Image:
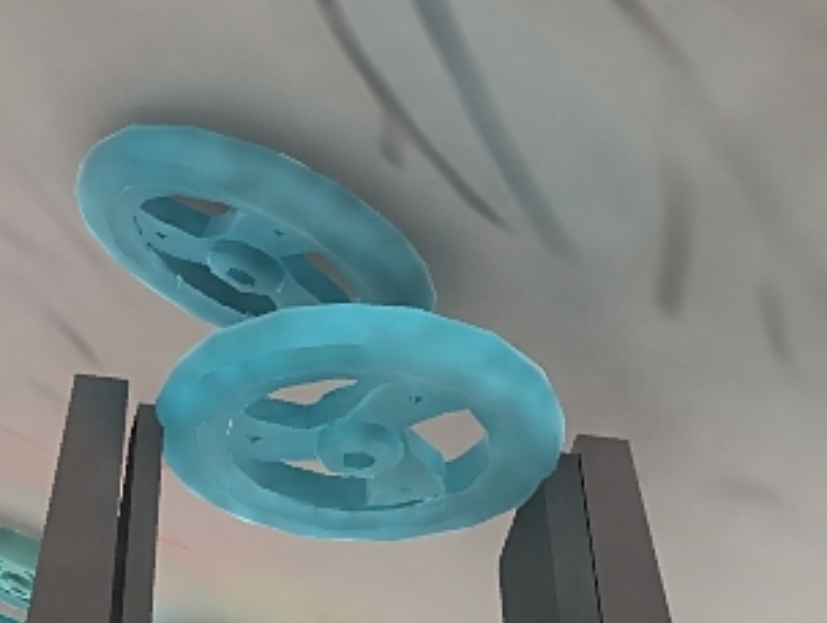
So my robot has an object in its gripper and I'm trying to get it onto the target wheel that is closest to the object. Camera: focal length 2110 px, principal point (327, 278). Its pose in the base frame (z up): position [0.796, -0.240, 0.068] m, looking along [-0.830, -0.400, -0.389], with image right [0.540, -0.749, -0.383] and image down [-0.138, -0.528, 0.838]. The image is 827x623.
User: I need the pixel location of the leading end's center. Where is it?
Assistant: (359, 402)
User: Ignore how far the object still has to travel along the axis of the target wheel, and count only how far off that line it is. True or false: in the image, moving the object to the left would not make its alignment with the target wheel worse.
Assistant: True
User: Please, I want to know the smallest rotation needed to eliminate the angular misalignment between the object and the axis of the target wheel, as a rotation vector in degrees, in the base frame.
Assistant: [-11, -19, 0]
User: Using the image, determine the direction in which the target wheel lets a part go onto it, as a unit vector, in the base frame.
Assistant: [0.00, 0.00, -1.00]
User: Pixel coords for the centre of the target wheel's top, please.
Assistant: (240, 276)
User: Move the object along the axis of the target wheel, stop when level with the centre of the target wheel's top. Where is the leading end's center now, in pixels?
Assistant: (396, 318)
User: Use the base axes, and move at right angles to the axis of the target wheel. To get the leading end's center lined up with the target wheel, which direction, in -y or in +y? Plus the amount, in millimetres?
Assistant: +y, 9 mm
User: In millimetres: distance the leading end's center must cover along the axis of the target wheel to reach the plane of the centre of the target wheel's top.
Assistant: 7 mm
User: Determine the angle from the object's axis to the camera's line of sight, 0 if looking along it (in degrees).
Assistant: 59.3°
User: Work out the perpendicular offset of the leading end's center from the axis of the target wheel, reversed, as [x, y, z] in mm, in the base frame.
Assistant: [-10.3, 8.9, 0.0]
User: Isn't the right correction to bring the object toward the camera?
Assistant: No
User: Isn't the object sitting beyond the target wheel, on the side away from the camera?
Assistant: No
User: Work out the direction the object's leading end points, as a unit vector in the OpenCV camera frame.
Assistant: [0.04, -0.83, 0.56]
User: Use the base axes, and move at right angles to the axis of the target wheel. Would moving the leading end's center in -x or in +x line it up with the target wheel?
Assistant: -x
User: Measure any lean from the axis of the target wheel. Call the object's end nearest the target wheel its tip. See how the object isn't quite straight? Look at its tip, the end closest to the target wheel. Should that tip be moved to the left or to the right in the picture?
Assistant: Right
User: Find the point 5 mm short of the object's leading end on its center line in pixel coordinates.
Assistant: (357, 460)
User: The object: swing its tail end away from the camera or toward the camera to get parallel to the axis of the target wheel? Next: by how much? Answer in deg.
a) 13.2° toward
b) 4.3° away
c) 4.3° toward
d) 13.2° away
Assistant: d
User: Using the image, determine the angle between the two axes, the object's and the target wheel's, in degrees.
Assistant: 22.2°
